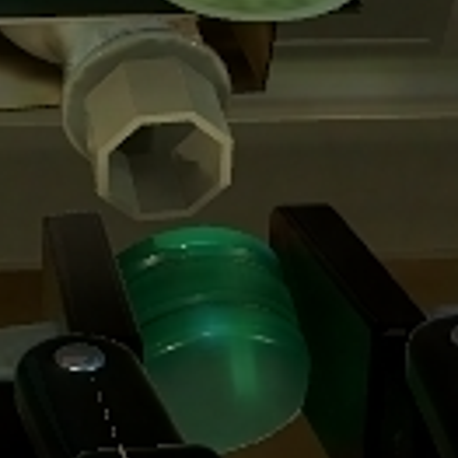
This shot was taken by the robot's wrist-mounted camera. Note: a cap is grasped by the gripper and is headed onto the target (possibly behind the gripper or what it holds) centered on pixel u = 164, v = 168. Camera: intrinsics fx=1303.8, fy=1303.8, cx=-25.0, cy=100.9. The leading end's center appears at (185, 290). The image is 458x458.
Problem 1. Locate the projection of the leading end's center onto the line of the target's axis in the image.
(194, 277)
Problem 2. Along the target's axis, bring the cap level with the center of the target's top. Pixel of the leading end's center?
(155, 181)
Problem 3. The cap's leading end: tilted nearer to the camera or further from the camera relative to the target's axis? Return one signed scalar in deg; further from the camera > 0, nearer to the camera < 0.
-7
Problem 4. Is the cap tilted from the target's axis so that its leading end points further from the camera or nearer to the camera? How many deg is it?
Nearer, 7°
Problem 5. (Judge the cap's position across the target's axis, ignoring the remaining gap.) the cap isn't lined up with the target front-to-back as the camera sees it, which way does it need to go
forward, toward the camera
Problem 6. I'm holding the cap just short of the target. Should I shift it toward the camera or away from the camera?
I should shift it toward the camera.
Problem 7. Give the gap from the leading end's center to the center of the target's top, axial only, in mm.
22.3 mm
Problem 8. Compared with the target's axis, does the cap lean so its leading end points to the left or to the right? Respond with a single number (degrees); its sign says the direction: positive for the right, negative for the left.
+2
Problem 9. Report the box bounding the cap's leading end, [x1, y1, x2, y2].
[86, 223, 283, 350]
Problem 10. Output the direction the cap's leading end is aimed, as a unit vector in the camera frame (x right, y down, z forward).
[-0.06, -0.67, 0.74]
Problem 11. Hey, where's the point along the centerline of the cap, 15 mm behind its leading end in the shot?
(207, 387)
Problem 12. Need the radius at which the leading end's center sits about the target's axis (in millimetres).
2.5 mm
